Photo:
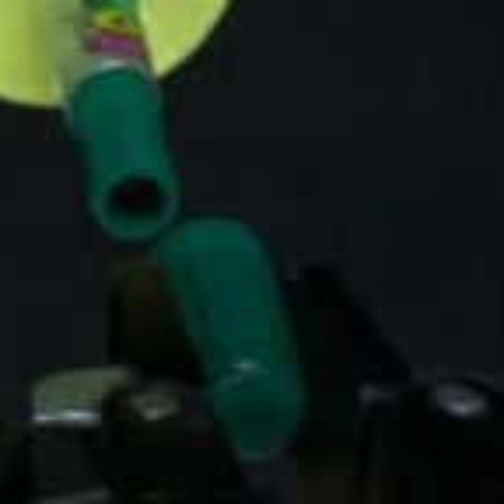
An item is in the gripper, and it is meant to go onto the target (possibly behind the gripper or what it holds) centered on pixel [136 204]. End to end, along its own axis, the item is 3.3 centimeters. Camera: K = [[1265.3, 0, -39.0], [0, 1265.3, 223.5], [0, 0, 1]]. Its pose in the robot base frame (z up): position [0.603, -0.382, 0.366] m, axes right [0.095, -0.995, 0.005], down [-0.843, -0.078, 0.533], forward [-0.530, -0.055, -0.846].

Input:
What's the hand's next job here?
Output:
Swing the item's back end 4.2 degrees away from the viewer, pivoting on its leading end. Shift the item 6.9 mm to the left and 2.9 mm toward the viewer. Then slide it straight on.

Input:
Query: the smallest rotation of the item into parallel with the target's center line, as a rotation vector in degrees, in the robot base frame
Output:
[2, -4, 0]

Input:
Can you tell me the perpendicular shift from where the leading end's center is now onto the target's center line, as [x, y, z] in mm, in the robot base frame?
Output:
[0.0, 7.5, 0.0]

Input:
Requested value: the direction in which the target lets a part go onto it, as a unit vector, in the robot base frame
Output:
[0.00, 0.00, -1.00]

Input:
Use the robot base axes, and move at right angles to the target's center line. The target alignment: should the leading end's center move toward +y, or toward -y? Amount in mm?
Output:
7.5 mm +y

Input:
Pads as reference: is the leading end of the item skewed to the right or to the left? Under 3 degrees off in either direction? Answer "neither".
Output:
neither
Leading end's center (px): (204, 273)
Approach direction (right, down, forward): [0.00, -0.53, 0.85]
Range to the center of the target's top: 19.1 cm
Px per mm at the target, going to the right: 6.8
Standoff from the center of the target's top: 17.1 mm
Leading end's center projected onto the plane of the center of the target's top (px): (185, 208)
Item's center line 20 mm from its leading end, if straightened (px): (231, 363)
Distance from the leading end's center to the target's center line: 7.5 mm
